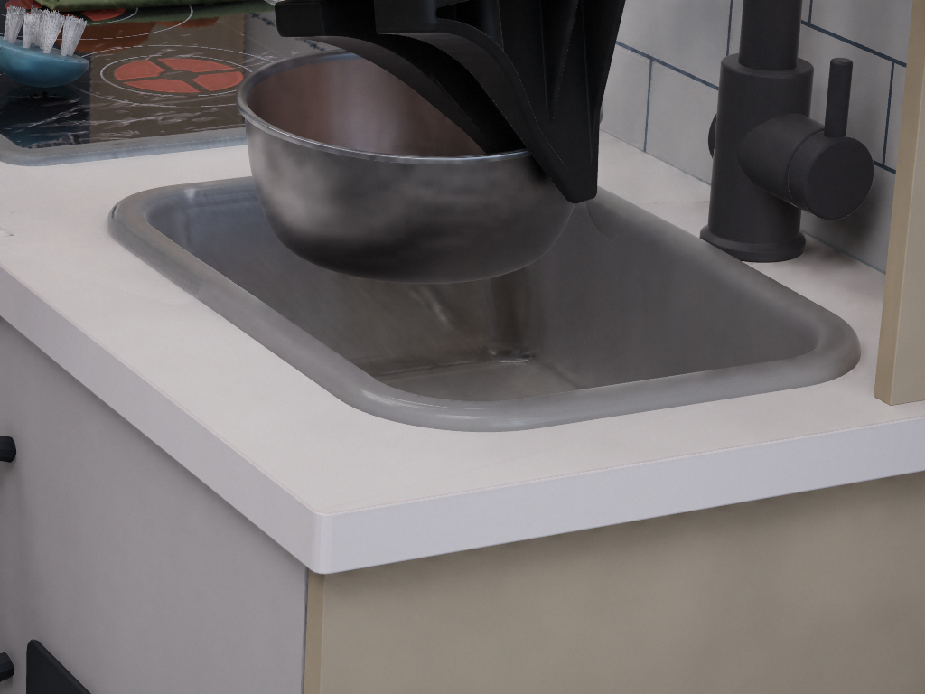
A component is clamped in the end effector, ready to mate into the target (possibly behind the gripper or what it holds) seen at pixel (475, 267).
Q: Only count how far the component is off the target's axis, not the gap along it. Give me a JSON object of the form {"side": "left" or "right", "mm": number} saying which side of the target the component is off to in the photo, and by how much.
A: {"side": "left", "mm": 20.7}
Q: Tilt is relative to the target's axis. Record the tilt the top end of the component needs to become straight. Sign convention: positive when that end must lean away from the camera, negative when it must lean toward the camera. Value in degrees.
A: 2°
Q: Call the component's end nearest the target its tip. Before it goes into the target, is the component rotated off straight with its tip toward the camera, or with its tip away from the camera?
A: It's rotated with its tip away from the camera.
